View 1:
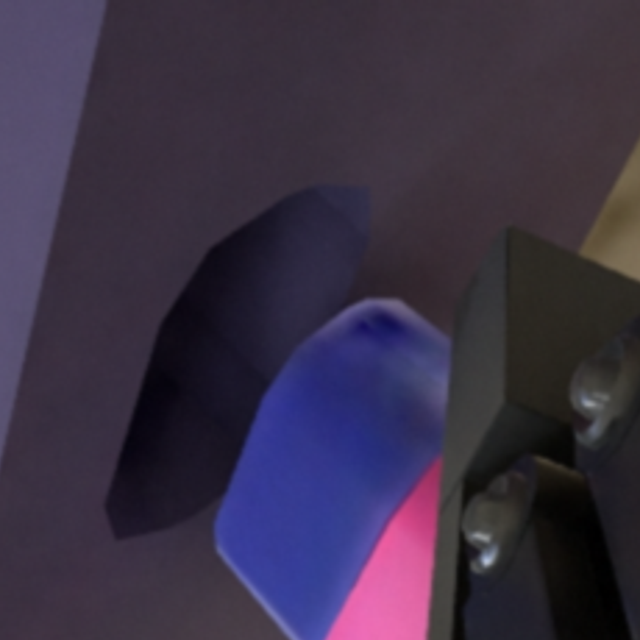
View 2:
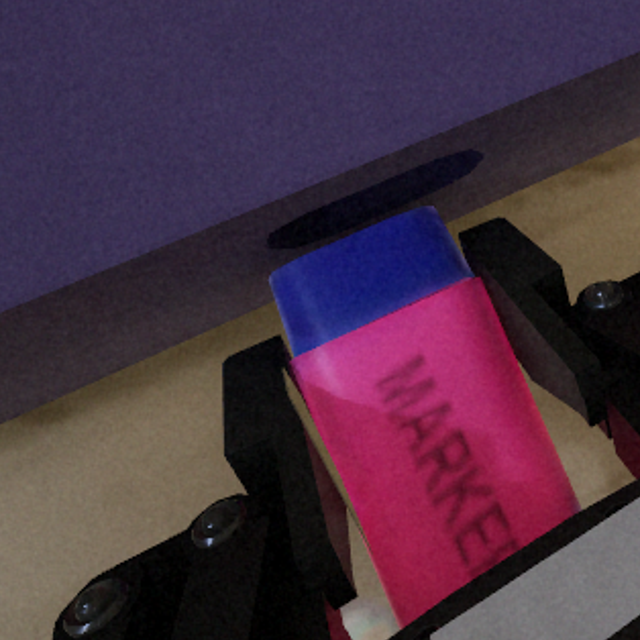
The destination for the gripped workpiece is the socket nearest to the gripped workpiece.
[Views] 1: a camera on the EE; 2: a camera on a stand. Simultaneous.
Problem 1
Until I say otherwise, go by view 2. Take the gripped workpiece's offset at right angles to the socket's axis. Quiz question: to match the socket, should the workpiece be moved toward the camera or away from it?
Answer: Toward it

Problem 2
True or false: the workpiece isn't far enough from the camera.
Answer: False

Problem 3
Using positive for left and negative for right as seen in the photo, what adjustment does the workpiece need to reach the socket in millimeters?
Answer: -5.2 mm
